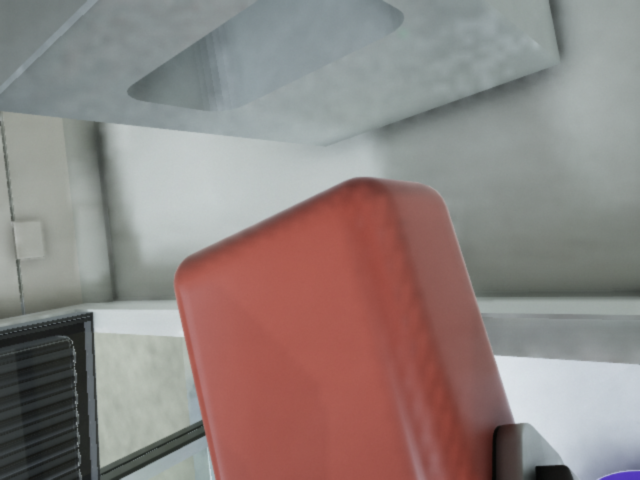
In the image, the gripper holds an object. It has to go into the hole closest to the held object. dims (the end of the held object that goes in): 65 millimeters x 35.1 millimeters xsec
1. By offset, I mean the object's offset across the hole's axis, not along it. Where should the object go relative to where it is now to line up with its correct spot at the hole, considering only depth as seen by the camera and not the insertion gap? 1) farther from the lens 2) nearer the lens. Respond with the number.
2

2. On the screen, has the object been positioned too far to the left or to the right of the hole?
It has been positioned too far to the right.

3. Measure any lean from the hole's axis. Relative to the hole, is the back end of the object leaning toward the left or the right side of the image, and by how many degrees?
Toward the right side, 5 degrees

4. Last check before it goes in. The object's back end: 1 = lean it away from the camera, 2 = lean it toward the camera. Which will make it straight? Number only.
1

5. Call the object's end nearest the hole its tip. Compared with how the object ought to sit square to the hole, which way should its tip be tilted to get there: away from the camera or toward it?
Toward it
